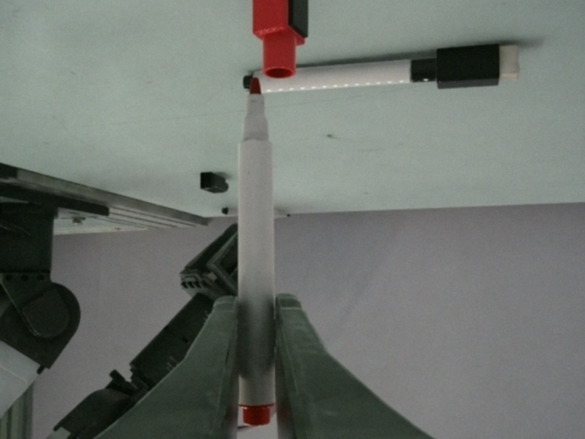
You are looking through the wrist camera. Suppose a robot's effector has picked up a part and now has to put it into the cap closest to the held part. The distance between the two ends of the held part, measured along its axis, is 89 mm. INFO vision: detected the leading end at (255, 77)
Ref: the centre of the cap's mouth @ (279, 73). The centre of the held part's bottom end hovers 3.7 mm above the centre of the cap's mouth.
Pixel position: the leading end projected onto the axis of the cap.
(279, 85)
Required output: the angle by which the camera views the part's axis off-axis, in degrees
69°
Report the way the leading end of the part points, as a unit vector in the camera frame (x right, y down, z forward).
[-0.01, -0.99, 0.14]
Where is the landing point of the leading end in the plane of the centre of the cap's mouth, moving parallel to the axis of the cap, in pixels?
(255, 64)
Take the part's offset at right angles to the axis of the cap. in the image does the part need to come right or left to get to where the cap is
right
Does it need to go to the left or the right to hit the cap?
right
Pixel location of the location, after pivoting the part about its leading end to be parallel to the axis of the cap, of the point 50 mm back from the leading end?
(254, 265)
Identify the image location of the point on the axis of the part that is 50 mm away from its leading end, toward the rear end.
(256, 265)
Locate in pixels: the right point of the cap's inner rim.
(292, 73)
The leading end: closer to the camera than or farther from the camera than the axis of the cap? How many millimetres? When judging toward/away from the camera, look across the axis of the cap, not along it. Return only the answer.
closer, 5.9 mm
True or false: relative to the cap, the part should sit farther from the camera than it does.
True
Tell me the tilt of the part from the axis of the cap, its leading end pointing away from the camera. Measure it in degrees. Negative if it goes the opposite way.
1
